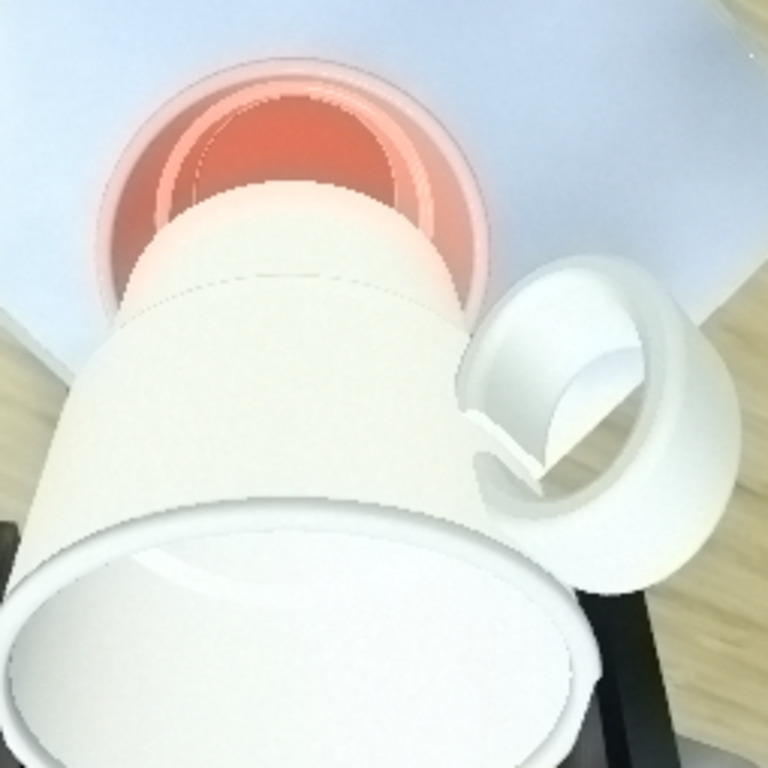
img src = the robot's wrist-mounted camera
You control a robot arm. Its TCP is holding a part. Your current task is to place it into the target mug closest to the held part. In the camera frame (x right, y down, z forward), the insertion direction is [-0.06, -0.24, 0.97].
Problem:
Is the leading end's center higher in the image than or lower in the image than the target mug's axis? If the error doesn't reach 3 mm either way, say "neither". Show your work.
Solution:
Leading end at [290, 318], target mug at [292, 259]
Gap along the axis ≈ 18.1 mm
Pushed straight in, it lands at [291, 288]
Its miss has a component of 29.3 px down in the image
Scale that way ≈ 6.27 px/mm
Offset = 29.3 / 6.27 = 4.7 mm
Answer: lower

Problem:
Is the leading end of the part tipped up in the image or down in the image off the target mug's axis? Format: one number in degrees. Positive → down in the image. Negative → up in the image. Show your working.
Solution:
Leading end at [290, 318]
50 mm back along its center line: [290, 597]
If it were straight, that would be at [286, 445]
The difference has a component of 167.7 px down in the image
At about 8.66 px/mm, that's 167.7 / 8.66 = 19.4 mm
Its back end leans asin(19.4 / 50) = 23° that way, so its leading end points up in the image
Answer: -23

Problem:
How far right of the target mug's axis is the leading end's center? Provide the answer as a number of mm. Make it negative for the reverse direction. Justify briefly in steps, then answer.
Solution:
Leading end at [290, 318], target mug at [292, 259]
Gap along the axis ≈ 18.1 mm
Pushed straight in, it lands at [291, 288]
Its miss has a component of 1.4 px left
Scale that way ≈ 6.42 px/mm
Offset = 1.4 / 6.42 = 0.2 mm
Answer: -0.2
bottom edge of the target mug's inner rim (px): [296, 433]
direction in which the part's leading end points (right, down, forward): [-0.05, -0.60, 0.80]
